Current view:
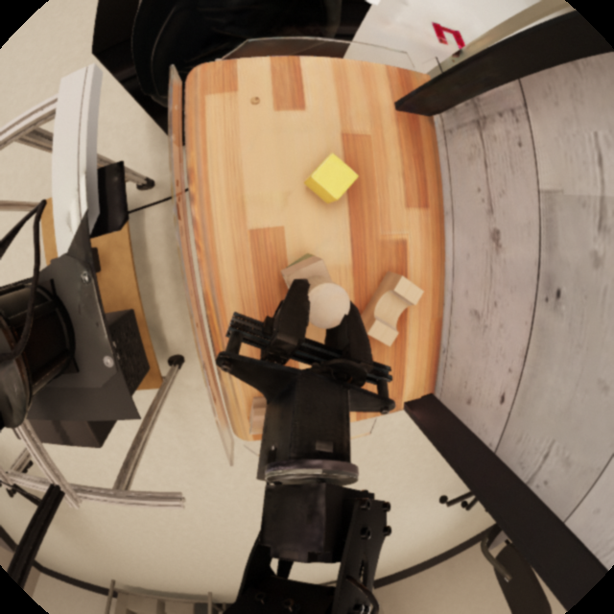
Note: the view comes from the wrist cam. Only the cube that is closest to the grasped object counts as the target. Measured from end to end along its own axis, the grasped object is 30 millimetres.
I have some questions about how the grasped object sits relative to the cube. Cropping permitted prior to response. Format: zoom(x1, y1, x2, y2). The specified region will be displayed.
zoom(260, 240, 370, 350)
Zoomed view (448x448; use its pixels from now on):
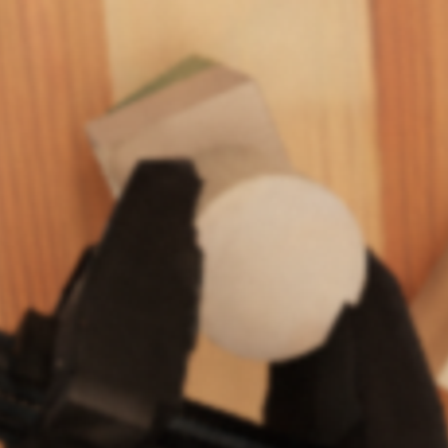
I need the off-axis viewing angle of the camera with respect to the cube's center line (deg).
16
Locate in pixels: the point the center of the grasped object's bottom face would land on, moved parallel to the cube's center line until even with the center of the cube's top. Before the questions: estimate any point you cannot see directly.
[227, 223]
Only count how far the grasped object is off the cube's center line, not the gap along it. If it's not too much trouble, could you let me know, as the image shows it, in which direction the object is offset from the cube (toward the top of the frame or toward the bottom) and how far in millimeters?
Toward the bottom of the frame, 6 mm
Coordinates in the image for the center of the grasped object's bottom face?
[228, 225]
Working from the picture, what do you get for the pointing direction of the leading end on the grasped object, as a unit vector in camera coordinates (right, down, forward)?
[-0.19, -0.26, 0.95]
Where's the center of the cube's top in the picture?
[213, 192]
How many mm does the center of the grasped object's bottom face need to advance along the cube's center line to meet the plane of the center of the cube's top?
1 mm
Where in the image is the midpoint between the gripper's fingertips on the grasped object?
[240, 247]
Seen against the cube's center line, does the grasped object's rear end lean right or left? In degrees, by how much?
1° right
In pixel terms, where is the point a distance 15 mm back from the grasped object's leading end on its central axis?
[250, 246]
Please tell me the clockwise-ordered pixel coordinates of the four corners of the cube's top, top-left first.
[98, 148], [257, 76], [321, 234], [170, 305]
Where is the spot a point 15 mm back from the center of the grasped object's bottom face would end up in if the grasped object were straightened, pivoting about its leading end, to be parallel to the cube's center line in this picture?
[249, 246]
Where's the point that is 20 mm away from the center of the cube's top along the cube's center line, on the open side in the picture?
[240, 217]
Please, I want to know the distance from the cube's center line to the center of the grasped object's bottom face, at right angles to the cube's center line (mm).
6
